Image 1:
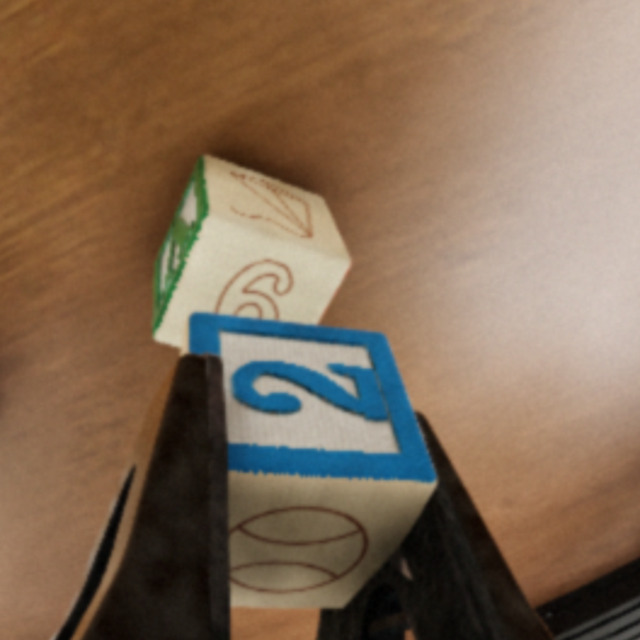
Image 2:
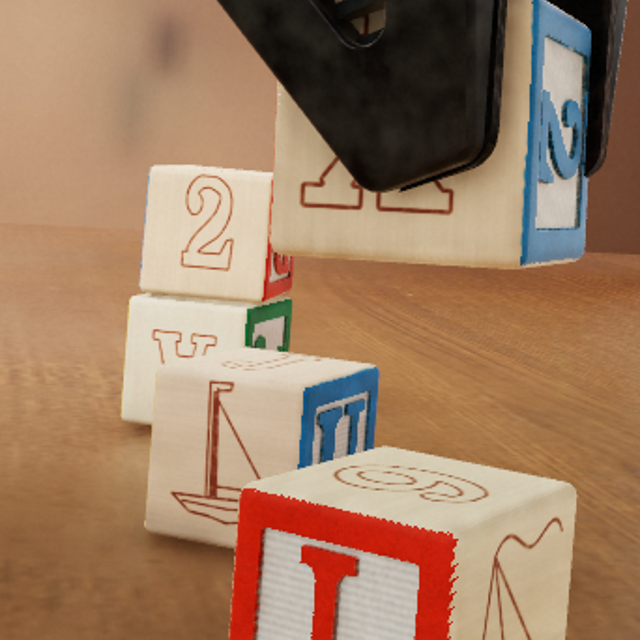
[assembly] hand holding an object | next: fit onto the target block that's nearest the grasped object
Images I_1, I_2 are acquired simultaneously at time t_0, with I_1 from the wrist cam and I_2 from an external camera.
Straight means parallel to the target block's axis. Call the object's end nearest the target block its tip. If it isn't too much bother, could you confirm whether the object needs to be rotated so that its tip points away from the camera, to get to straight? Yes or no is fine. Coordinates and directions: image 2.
Yes

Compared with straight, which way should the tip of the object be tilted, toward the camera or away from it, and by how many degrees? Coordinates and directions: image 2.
Away from the camera, 2°

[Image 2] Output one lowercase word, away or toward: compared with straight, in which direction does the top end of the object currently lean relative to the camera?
away

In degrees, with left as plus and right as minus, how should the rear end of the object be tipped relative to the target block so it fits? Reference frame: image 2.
-2°

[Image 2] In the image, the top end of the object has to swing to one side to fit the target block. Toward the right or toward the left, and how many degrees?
Toward the right, 2°
